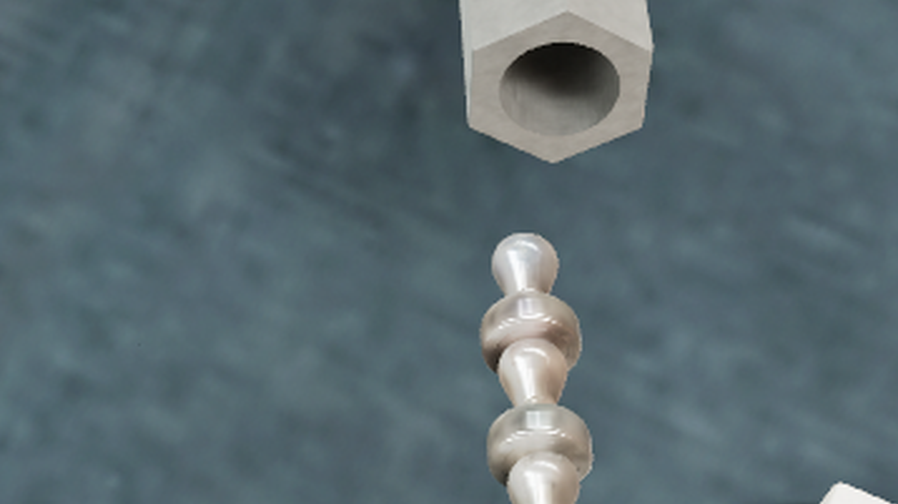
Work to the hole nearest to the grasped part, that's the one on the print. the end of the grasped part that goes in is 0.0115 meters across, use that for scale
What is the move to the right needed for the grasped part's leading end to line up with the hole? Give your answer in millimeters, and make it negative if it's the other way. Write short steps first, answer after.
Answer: Leading end at (523, 248), hole at (559, 90)
Gap along the axis ≈ 26.5 mm
Pushed straight in, it lands at (510, 95)
Its miss has a component of 49.6 px to the left
Scale that way ≈ 7.98 px/mm
Offset = 49.6 / 7.98 = 6.2 mm
Final answer: 6.2
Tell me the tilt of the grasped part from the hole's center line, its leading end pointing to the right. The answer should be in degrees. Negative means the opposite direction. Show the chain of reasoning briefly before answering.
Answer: Leading end at (523, 248)
30 mm back along its center line: (538, 451)
If it were straight, that would be at (541, 452)
The difference has a component of 3.5 px to the left
At about 9.32 px/mm, that's 3.5 / 9.32 = 0.4 mm
Its back end leans asin(0.4 / 30) = 1° that way, so its leading end points to the right
Final answer: 1
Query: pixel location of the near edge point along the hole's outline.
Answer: (555, 42)
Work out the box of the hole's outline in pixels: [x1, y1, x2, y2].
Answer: [499, 42, 620, 135]
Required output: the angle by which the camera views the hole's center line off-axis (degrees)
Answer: 42
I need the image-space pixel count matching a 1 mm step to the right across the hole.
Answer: 8.0
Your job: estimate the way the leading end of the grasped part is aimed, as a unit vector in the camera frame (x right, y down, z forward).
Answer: [-0.06, -0.78, 0.63]
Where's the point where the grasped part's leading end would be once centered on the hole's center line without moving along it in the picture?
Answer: (576, 243)
